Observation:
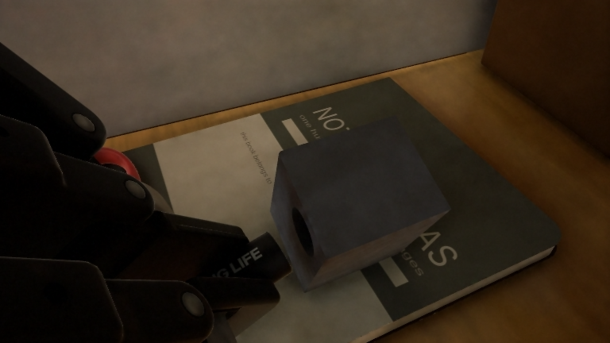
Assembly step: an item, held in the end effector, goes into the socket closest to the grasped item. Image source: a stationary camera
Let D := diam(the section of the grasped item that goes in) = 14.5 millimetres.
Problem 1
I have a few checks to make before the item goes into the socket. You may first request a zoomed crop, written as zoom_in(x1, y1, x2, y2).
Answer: zoom_in(210, 160, 340, 290)
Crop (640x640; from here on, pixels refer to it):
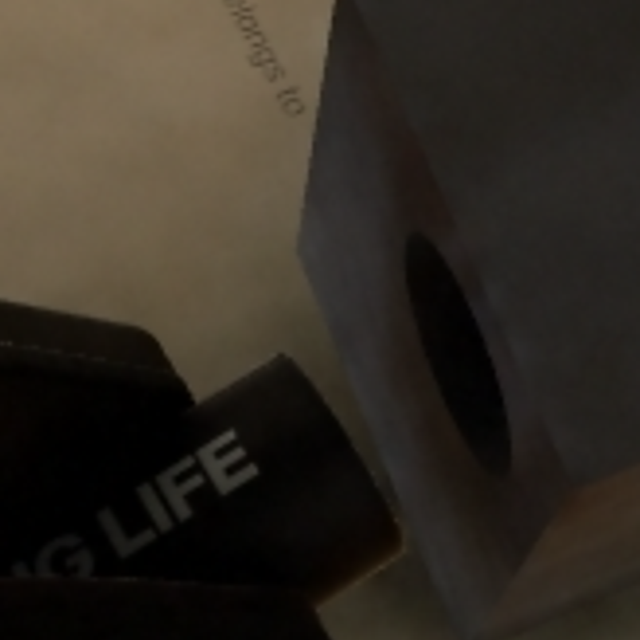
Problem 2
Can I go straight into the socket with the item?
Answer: Not yet. Swing the item's tail end 12° up in the image and 6° toward the camera, pivoting on its leading end. Shift the item 3 mm up in the image and 6 mm toward the camera. Then slide it straight in.
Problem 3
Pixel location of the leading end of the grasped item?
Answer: [347, 447]
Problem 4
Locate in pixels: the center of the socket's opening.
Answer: [455, 355]
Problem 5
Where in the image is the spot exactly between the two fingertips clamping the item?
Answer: [119, 603]
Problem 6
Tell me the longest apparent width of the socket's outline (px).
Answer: 263 px
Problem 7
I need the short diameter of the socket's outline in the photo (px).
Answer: 60 px
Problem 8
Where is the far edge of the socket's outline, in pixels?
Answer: [429, 366]
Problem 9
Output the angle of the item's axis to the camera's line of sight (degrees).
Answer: 86°
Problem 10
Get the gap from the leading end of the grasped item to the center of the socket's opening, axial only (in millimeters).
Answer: 7 mm
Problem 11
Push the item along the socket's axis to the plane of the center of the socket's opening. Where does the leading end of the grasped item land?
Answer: [452, 406]
